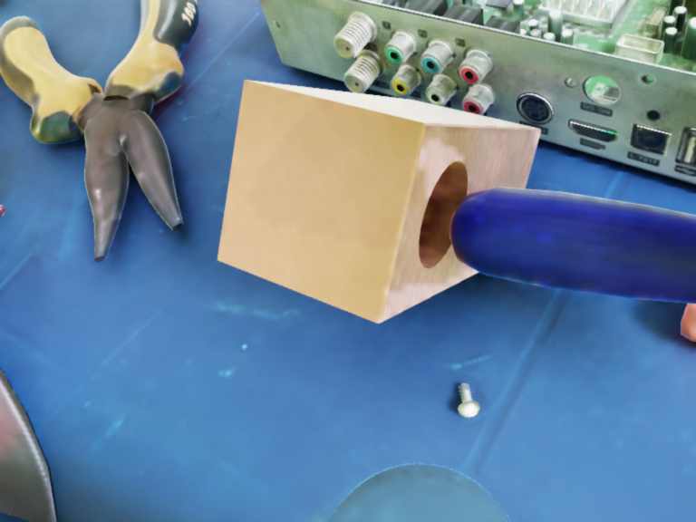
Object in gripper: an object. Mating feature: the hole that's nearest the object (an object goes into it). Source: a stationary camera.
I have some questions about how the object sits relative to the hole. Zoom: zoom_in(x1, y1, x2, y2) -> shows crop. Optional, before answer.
zoom_in(276, 0, 696, 420)
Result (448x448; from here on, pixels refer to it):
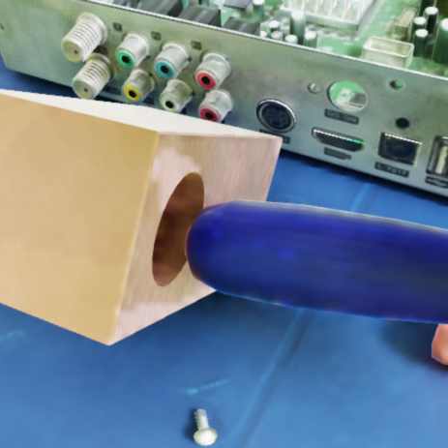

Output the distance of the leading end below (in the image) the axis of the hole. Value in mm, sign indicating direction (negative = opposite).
1

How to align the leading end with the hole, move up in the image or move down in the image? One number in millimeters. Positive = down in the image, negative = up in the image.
-1

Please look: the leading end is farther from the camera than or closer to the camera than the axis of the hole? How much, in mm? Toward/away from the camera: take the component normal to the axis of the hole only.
2 mm farther

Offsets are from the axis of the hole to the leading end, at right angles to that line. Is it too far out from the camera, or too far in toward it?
Too far out from the camera, 2 mm.

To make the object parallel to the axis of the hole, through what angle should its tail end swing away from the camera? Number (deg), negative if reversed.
4

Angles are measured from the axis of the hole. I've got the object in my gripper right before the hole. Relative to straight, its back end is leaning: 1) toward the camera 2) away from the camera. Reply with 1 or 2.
1

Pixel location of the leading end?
(191, 241)

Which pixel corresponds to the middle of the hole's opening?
(179, 230)

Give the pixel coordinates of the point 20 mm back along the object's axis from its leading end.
(289, 255)

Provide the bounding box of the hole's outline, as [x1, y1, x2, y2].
[152, 171, 204, 287]

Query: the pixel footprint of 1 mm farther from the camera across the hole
1.6

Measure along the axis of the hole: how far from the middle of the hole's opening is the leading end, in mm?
2 mm

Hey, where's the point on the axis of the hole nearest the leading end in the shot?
(190, 233)

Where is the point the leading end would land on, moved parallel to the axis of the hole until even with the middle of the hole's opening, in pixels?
(180, 238)
